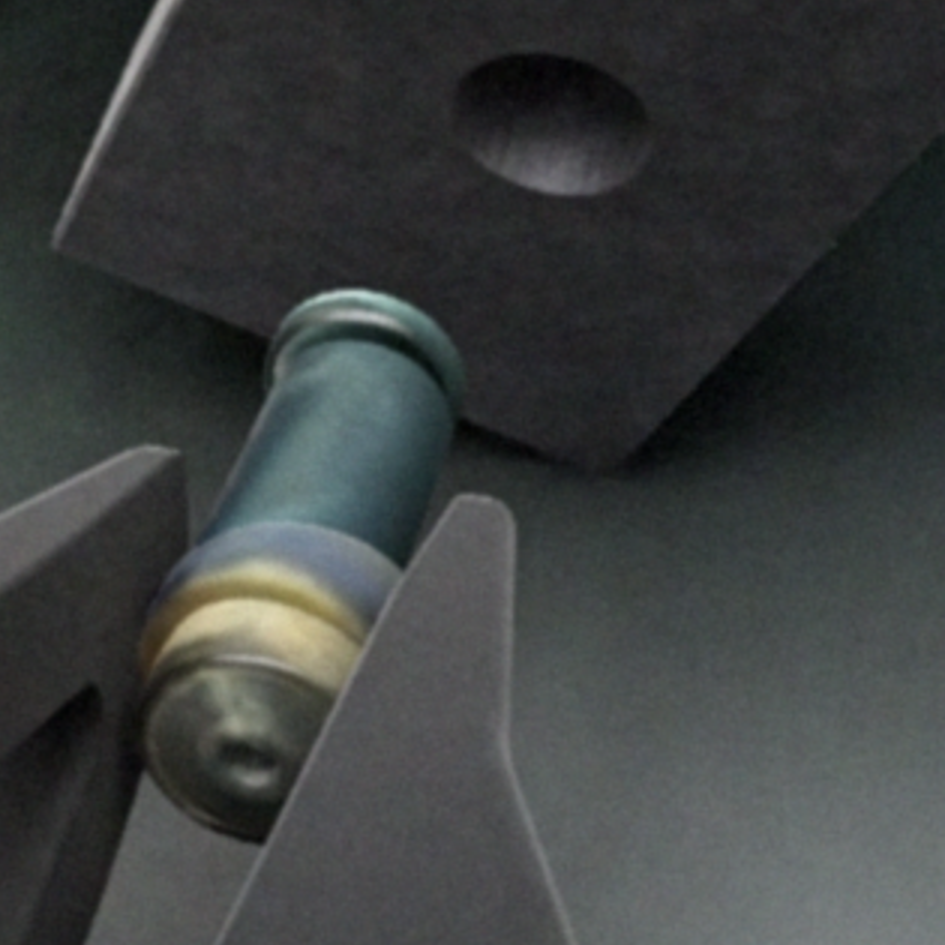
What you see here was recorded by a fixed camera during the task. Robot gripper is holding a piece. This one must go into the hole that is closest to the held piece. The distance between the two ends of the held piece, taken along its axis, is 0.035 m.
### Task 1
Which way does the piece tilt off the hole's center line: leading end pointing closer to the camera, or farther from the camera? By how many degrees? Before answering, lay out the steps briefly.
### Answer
If it were straight, the piece would be seen about 57° from end-on
It's seen about 41° from end-on
Its back end leans 57 - 41 = 16° closer to the camera, so its leading end points farther from the camera
=> farther, 16 degrees
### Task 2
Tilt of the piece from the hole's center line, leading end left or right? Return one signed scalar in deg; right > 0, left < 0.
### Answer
+3
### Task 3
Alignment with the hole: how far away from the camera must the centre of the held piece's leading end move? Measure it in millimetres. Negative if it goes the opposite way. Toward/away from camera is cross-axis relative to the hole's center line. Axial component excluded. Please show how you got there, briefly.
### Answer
Leading end at (369, 370), hole at (551, 126)
Gap along the axis ≈ 22.2 mm
Pushed straight in, it lands at (434, 135)
Its miss has a component of 37.3 px farther from the camera
Scale that way ≈ 8.24 px/mm
Offset = 37.3 / 8.24 = 4.5 mm
=> -4.5
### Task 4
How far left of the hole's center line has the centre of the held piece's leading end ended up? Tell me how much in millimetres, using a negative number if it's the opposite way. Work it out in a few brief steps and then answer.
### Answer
Leading end at (369, 370), hole at (551, 126)
Gap along the axis ≈ 22.2 mm
Pushed straight in, it lands at (434, 135)
Its miss has a component of 111.0 px left
Scale that way ≈ 12.75 px/mm
Offset = 111.0 / 12.75 = 8.7 mm
=> +8.7
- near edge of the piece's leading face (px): (389, 292)
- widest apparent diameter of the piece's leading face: 200 px
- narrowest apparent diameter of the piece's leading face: 155 px
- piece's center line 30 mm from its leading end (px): (245, 695)
